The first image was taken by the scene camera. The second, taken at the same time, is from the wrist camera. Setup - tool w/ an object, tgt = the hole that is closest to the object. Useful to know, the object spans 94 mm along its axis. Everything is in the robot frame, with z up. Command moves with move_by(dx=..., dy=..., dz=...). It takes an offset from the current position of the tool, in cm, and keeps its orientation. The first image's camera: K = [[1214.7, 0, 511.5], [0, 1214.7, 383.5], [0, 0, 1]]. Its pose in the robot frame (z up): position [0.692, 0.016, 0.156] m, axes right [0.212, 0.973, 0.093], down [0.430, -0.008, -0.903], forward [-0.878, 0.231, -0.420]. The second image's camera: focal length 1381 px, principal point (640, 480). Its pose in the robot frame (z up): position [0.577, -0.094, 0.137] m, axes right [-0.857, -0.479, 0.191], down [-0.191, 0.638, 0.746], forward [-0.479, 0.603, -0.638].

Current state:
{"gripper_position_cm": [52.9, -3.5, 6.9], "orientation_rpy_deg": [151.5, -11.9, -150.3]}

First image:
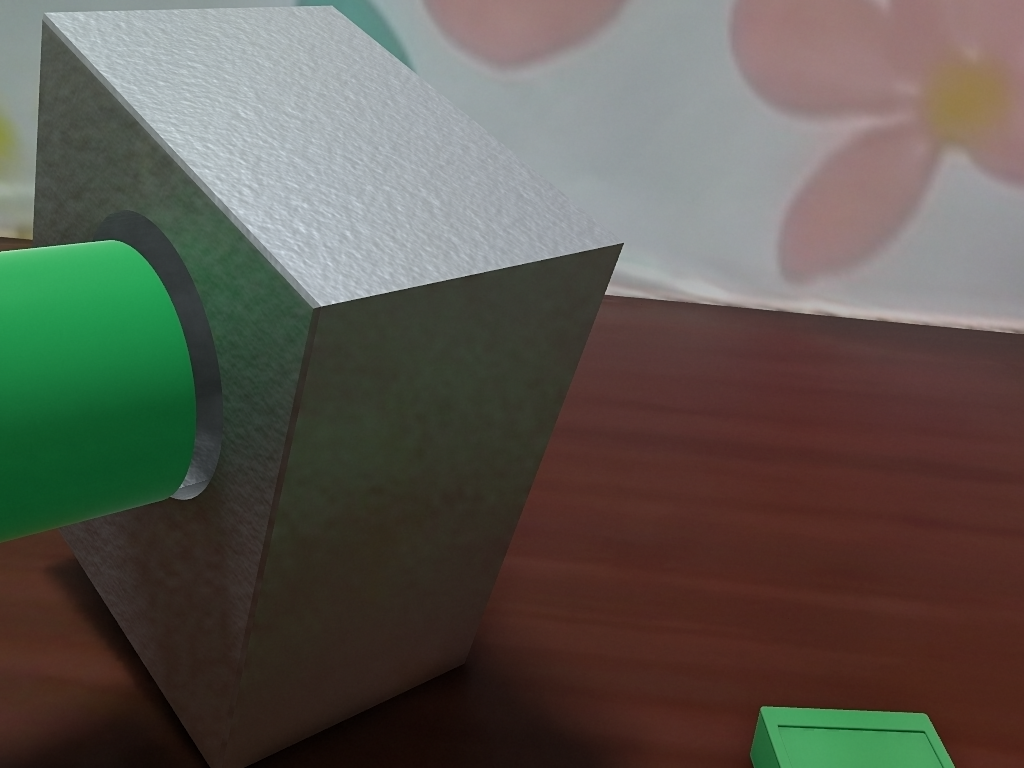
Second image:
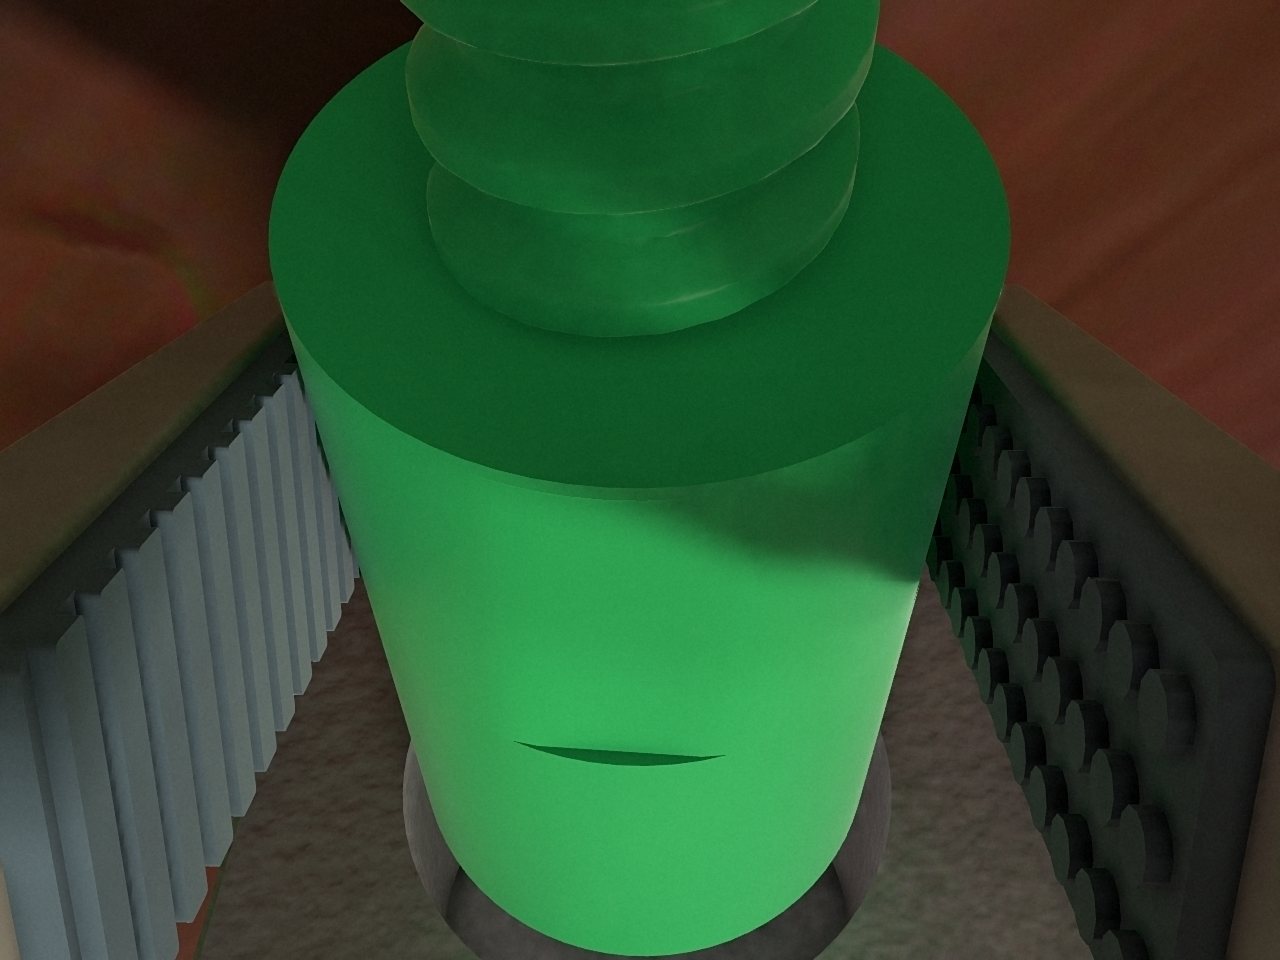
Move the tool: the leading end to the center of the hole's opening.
move_by(dx=-0.2, dy=0.3, dz=0.2)
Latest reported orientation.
[151.5, -11.9, -150.3]
